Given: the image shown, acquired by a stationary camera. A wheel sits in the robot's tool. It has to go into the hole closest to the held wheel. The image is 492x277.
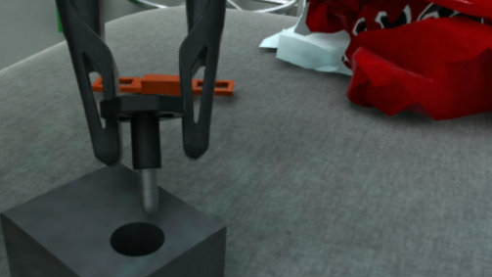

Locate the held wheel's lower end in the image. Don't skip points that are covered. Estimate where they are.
(149, 214)
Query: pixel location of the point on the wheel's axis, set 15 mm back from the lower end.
(146, 152)
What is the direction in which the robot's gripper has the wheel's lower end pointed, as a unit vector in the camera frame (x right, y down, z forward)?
[0.07, 0.99, -0.08]
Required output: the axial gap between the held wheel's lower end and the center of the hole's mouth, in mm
3
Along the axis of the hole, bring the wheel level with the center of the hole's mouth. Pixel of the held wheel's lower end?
(150, 225)
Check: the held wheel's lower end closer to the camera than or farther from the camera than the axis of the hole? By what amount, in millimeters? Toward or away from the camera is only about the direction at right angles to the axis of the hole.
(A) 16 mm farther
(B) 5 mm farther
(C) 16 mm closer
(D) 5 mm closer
B
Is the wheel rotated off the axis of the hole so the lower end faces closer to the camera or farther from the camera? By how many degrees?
35° closer
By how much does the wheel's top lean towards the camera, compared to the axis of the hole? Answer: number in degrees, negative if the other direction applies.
-35
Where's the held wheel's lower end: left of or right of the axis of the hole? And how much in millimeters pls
3 mm right
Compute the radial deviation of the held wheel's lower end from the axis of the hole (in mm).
6
